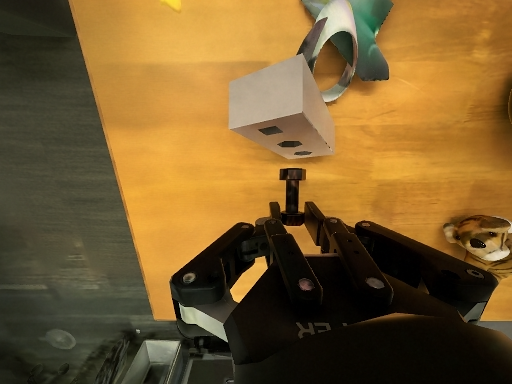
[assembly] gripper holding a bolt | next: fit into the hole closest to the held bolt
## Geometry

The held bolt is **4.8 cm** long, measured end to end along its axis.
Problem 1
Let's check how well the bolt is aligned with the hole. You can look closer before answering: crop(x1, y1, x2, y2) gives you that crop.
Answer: crop(210, 120, 360, 270)
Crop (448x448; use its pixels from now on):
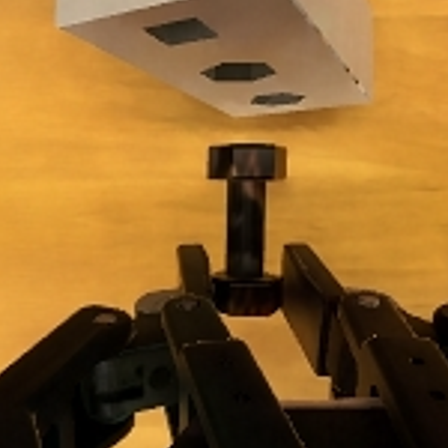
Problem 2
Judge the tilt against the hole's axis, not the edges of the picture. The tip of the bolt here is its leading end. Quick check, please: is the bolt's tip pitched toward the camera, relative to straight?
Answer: Yes
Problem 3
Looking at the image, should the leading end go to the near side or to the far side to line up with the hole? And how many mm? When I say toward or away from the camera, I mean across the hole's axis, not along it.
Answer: Unclear from this view: probably between 2.0 mm to the near side and 12.0 mm to the far side. A closer look or another angle would help.
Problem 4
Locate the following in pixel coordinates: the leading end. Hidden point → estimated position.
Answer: [247, 143]
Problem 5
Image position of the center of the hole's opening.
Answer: [238, 72]
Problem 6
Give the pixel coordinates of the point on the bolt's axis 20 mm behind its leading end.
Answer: [245, 213]
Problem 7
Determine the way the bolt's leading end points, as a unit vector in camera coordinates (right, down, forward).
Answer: [0.01, -1.00, -0.08]
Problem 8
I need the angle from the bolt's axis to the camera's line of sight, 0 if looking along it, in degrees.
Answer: 87
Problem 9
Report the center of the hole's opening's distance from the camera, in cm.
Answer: 17.9 cm
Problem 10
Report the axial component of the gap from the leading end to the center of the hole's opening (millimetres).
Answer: 22.9
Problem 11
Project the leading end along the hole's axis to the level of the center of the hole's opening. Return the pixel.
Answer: [247, 65]
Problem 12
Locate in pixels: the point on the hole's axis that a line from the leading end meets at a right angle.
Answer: [238, 148]
